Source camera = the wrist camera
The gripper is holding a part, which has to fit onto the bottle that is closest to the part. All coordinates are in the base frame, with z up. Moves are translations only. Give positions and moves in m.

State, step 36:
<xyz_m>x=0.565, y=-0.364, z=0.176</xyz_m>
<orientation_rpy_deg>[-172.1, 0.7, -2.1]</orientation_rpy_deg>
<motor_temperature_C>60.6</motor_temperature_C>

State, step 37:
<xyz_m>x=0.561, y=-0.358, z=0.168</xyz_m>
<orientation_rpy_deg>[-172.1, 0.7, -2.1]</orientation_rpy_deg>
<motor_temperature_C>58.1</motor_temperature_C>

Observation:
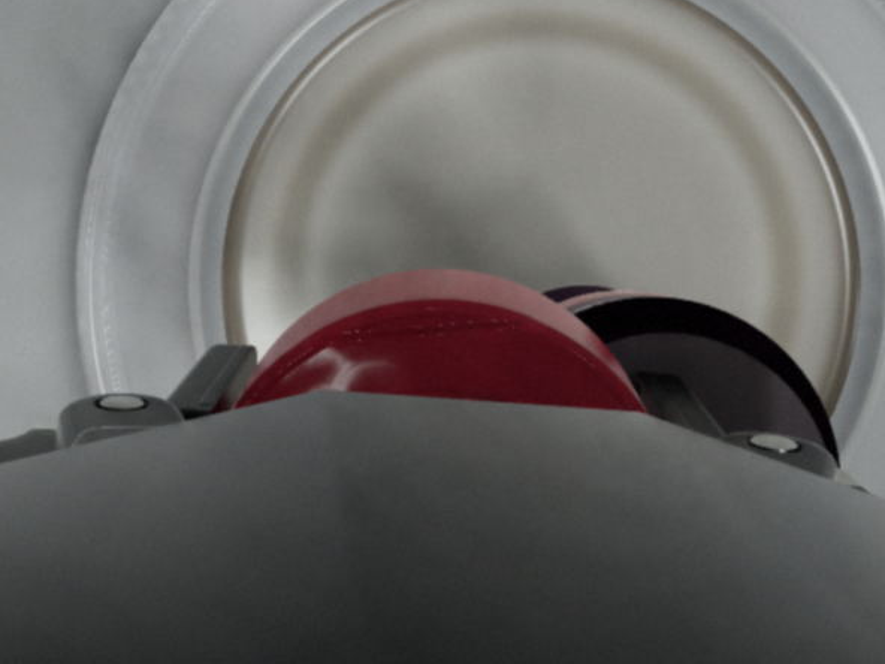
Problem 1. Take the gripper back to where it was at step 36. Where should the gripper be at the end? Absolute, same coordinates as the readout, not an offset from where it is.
x=0.565, y=-0.364, z=0.176
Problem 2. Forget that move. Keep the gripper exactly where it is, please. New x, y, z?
x=0.561, y=-0.358, z=0.168
